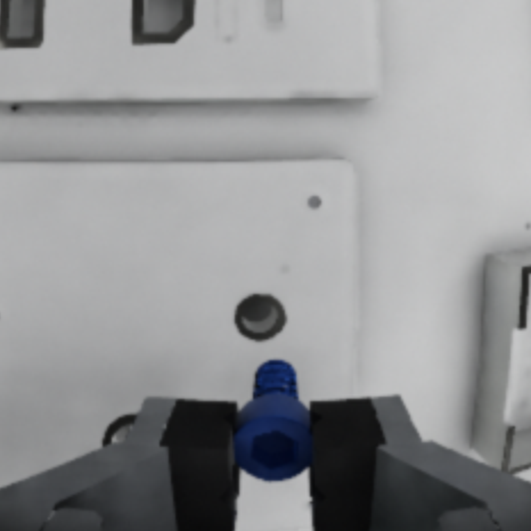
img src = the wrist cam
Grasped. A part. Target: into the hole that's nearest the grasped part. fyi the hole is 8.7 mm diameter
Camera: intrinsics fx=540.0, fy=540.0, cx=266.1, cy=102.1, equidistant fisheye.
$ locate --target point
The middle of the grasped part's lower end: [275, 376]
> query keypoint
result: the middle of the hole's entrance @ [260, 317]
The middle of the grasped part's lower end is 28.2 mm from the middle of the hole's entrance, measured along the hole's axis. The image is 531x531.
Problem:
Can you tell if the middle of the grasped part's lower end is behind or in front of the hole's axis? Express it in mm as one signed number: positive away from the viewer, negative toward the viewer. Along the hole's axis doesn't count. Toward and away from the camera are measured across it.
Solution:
4
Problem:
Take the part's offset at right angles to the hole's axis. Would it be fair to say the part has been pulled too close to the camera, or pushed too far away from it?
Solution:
pushed
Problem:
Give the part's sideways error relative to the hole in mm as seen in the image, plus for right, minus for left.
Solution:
-1 mm
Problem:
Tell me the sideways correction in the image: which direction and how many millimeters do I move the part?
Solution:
Right, 1 mm
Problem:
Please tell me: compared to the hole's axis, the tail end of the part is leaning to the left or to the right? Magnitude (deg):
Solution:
Left, 8.6°
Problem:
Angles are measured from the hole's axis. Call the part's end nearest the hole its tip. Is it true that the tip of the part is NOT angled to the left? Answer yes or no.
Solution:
yes
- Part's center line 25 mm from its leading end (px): [273, 438]
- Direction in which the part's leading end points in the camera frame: [0.03, 0.08, 1.00]
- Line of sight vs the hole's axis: 18.9°
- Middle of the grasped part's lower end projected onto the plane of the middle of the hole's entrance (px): [259, 332]
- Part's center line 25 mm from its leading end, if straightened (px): [298, 436]
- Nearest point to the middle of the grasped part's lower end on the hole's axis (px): [276, 359]
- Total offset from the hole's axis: 4 mm
